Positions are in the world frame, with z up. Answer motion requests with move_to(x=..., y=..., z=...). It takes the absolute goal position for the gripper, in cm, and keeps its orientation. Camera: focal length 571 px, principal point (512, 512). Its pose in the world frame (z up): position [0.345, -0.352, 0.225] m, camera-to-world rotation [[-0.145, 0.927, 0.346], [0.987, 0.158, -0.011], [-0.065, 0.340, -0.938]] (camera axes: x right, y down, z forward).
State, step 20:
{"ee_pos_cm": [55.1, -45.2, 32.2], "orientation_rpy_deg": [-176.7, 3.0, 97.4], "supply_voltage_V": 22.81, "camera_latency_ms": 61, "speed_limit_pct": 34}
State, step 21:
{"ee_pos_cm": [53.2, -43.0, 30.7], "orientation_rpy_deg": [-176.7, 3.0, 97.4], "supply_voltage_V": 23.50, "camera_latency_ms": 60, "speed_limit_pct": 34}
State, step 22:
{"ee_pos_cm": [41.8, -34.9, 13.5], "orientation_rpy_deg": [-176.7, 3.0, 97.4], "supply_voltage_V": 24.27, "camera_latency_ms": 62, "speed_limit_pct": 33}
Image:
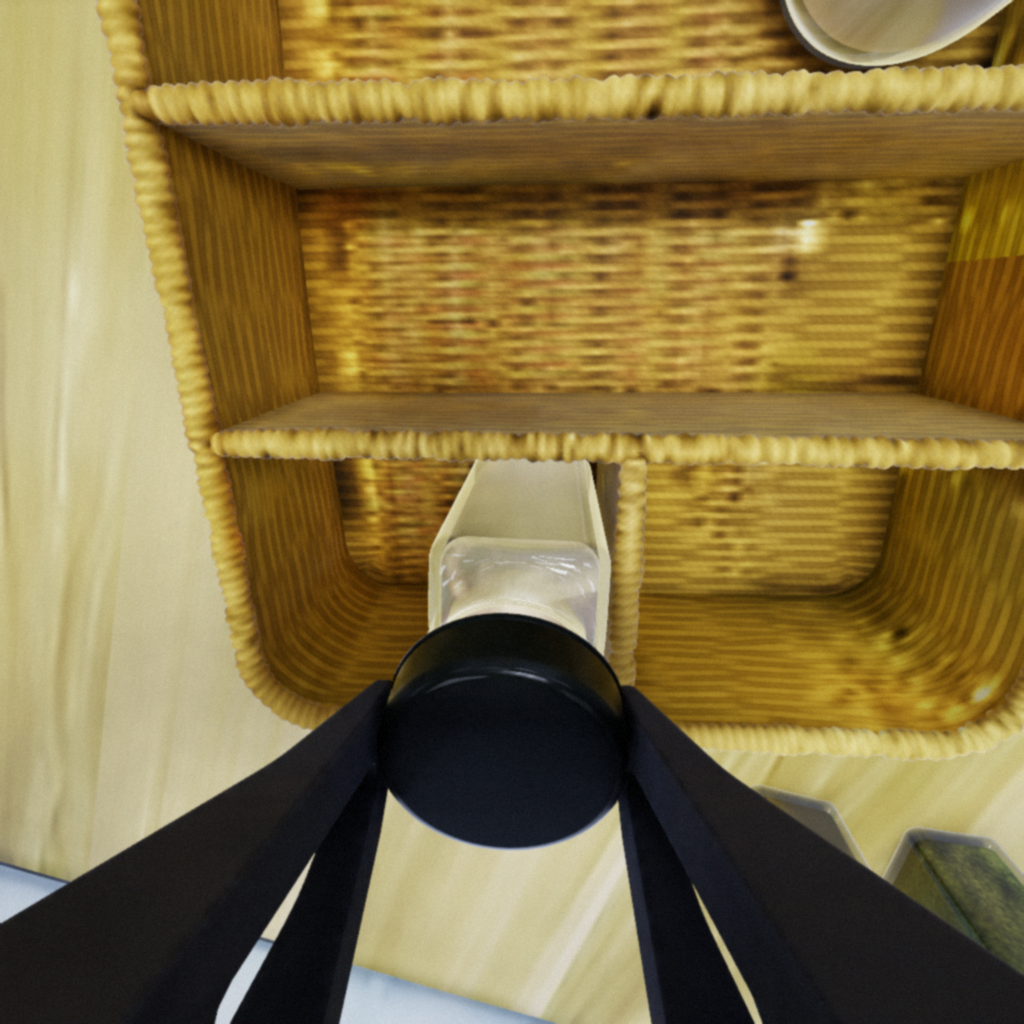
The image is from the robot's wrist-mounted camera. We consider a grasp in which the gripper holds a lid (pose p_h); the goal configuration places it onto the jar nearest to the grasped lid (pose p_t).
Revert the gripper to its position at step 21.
move_to(x=53.2, y=-43.0, z=30.7)

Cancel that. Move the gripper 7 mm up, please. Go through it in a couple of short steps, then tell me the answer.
Now at [41.8, -34.9, 13.5]
Move by [0.0, 0.0, 0.7]
x: 41.8 + 0.0 = 41.8
y: -34.9 + 0.0 = -34.9
z: 13.5 + 0.7 = 14.2
Final answer: move_to(x=41.8, y=-34.9, z=14.2)

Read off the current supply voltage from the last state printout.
24.27 V
